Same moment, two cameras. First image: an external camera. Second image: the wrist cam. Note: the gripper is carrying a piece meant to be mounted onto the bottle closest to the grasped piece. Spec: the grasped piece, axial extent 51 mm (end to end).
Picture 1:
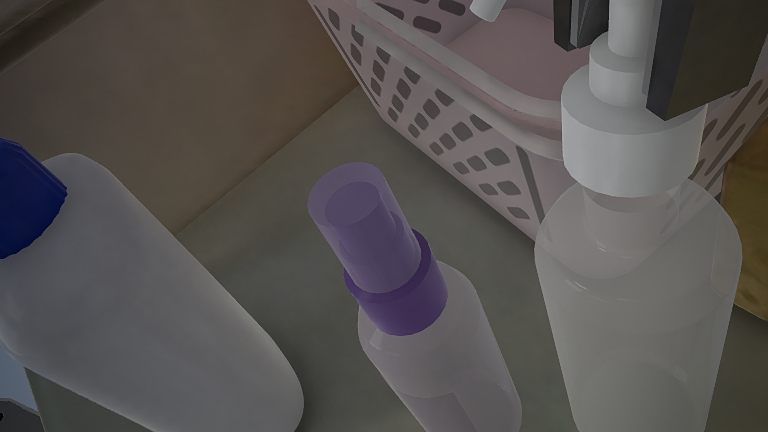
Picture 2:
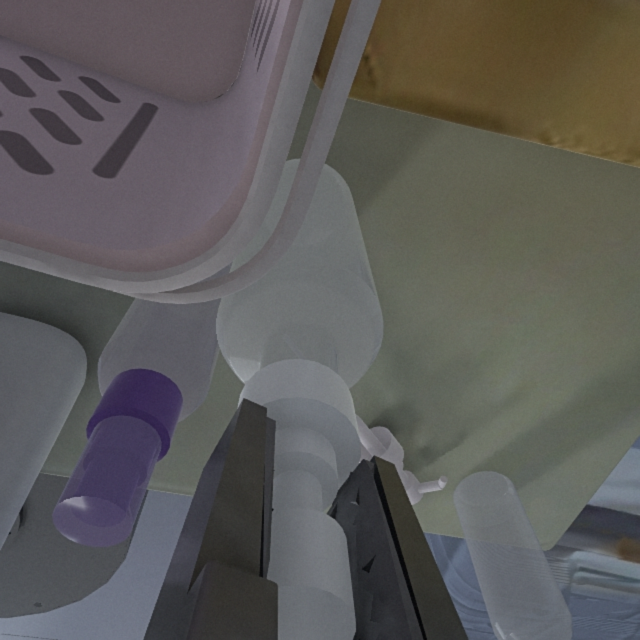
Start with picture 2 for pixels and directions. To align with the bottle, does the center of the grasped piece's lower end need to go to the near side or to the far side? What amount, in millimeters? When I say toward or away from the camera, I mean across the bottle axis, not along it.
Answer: Far side, 0.5 mm
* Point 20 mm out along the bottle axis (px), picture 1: [629, 154]
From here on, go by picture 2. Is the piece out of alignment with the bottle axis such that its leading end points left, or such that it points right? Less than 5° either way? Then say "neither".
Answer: neither
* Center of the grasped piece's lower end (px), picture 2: [296, 408]
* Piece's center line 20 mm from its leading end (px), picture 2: [293, 471]
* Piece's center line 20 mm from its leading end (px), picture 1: [630, 70]
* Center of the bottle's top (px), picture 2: [299, 359]
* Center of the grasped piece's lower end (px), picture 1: [628, 154]
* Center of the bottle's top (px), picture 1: [631, 215]
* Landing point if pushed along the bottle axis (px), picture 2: [297, 357]
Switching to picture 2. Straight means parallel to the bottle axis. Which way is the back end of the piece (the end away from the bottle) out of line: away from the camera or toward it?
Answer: Toward it
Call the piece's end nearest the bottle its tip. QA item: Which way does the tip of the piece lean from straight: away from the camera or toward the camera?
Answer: The tip leans 6° away from the camera.
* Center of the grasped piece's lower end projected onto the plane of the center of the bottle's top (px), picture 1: [629, 212]
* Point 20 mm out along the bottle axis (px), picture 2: [298, 412]
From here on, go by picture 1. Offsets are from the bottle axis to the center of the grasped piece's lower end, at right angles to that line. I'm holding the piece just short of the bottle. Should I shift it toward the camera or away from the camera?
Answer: I should shift it toward the camera.
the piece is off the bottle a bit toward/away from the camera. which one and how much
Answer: away, 0.7 mm
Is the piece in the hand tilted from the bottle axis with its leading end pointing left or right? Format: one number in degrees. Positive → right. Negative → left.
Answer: -2
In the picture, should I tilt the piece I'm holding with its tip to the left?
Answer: No
